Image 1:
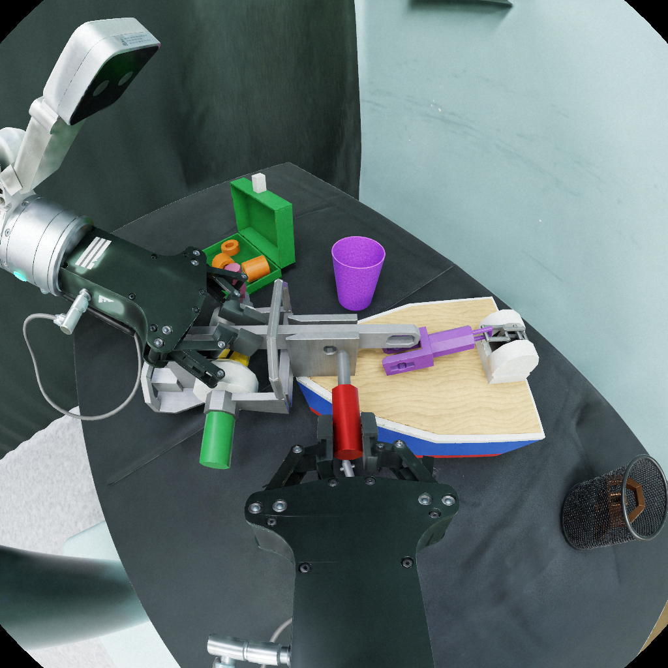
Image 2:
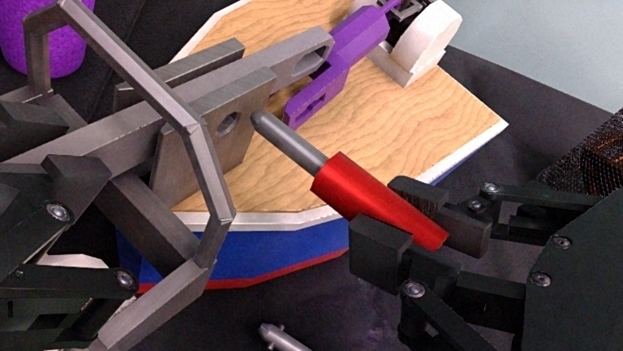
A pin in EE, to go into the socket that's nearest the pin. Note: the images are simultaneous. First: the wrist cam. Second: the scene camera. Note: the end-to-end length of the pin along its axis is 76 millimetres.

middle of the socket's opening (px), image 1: (330, 350)
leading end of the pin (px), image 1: (342, 351)
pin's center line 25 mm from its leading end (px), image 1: (344, 380)
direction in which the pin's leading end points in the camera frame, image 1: [-0.03, -0.71, 0.70]
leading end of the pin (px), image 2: (253, 114)
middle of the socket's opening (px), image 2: (228, 123)
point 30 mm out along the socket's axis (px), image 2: (290, 183)
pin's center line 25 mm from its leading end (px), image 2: (307, 156)
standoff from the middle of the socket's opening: 3 mm
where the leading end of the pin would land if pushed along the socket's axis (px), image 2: (247, 108)
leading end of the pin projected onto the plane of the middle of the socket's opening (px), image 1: (342, 347)
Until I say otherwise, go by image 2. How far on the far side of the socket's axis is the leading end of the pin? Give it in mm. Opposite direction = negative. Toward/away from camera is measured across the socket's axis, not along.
3
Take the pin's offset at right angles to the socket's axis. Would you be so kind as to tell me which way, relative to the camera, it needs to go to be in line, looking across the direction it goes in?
Toward the camera
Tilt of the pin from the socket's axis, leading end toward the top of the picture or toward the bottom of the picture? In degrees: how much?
5° down
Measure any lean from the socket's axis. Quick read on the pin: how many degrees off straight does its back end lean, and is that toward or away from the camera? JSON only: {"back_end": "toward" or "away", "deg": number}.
{"back_end": "toward", "deg": 6}
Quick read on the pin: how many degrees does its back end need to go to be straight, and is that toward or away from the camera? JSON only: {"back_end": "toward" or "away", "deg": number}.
{"back_end": "away", "deg": 6}
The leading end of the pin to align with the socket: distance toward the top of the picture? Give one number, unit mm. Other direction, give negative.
-8
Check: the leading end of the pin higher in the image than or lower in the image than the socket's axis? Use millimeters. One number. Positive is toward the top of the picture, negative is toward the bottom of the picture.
8
